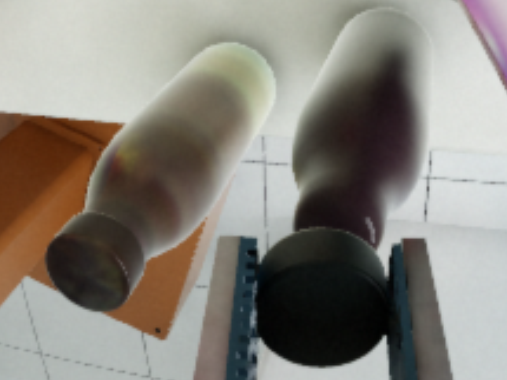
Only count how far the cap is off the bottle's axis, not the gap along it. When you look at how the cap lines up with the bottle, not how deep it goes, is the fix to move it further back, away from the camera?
Yes
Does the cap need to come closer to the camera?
No.
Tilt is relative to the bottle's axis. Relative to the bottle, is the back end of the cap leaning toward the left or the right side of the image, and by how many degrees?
Toward the right side, 9 degrees
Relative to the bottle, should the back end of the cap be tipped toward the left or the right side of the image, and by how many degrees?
Toward the left side, 9 degrees
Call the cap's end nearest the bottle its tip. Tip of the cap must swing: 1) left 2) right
2
